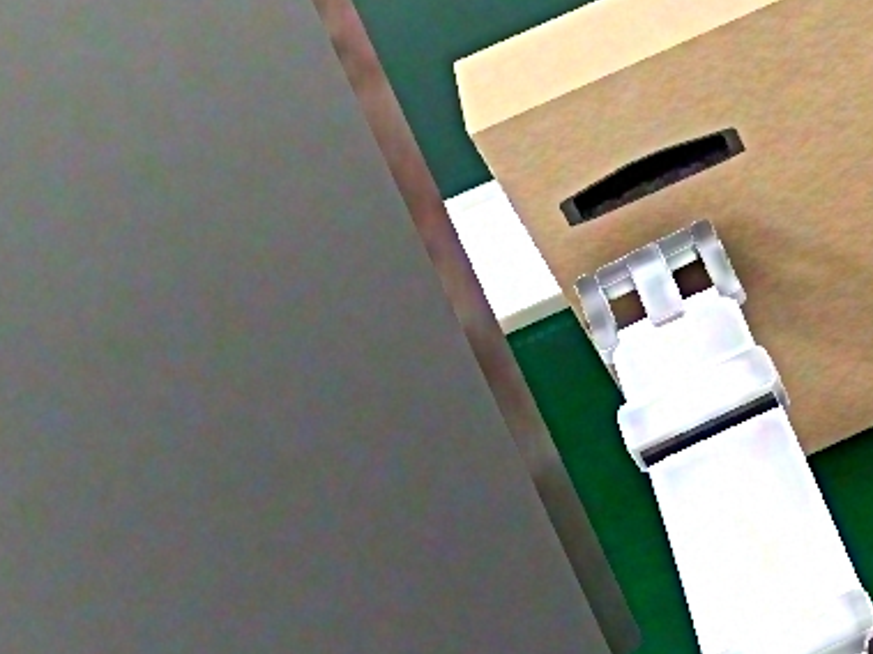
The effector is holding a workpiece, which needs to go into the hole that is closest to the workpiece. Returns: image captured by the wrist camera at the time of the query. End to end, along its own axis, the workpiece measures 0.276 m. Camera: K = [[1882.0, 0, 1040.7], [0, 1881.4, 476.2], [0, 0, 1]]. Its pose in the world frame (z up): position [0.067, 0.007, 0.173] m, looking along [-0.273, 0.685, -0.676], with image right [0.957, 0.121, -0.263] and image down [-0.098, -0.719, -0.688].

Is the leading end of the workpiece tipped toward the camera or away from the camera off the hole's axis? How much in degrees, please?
Toward, 4°
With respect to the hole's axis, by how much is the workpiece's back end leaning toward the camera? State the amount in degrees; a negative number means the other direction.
-4
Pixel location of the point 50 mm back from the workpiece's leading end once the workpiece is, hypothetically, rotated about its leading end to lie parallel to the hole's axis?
[711, 466]
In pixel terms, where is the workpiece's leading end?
[643, 250]
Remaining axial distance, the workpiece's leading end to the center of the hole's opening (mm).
3.5 mm
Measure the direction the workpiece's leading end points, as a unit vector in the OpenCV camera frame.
[-0.33, -0.64, 0.69]
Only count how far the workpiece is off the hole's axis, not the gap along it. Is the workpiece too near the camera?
No
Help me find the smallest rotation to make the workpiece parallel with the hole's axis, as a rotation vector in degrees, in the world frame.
[-3, -2, 0]
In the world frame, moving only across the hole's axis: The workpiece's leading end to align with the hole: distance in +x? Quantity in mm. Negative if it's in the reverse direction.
4.9
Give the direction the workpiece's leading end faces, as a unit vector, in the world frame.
[-0.44, 0.89, 0.06]
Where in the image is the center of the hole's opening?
[651, 173]
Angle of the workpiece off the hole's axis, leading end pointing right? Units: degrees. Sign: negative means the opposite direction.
-1
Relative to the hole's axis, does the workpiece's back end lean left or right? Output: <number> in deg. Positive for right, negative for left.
1
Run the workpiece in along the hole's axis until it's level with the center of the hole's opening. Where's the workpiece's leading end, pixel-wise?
[639, 237]
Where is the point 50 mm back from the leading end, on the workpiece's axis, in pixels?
[721, 484]
